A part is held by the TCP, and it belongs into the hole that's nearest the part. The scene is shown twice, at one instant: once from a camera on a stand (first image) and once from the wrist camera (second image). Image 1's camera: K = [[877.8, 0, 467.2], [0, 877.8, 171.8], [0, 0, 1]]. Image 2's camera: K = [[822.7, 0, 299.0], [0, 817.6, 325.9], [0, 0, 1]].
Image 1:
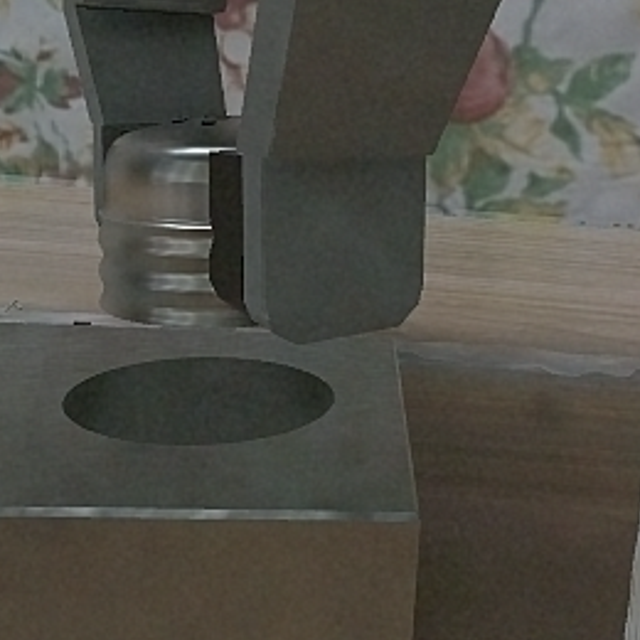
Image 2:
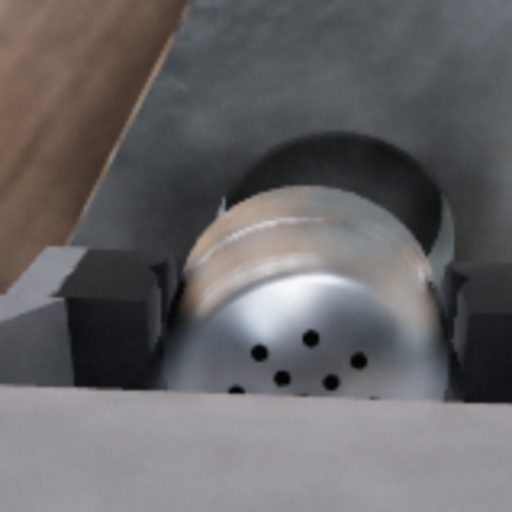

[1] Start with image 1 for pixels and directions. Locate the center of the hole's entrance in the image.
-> (204, 394)

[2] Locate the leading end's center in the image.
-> (238, 292)

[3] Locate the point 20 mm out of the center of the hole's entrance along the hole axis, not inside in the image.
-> (212, 242)

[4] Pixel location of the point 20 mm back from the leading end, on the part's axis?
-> (236, 135)

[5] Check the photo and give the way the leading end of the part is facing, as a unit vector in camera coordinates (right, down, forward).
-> [-0.02, 0.99, 0.10]

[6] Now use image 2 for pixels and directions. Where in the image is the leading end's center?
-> (307, 310)

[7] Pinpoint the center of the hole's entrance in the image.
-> (333, 248)

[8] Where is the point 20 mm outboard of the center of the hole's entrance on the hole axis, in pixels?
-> (334, 316)

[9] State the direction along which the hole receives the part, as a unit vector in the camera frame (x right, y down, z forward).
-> [0.03, -0.49, 0.87]

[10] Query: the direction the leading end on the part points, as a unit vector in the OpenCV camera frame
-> [0.02, -0.43, 0.90]

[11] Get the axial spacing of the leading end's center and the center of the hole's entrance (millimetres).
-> 14.1 mm

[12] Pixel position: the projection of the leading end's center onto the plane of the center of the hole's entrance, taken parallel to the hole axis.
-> (309, 264)

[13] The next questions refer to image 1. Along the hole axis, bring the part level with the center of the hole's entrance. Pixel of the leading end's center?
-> (232, 400)

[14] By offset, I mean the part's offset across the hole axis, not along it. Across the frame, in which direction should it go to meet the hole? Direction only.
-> left

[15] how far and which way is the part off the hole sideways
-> 3.6 mm right

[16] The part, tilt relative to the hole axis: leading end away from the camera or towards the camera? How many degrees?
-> away, 0.8 degrees

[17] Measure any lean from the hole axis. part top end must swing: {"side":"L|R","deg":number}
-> {"side":"R","deg":3.6}

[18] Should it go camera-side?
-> No.

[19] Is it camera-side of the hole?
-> Yes.

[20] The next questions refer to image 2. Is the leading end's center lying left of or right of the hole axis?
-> left

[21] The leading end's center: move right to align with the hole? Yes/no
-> yes
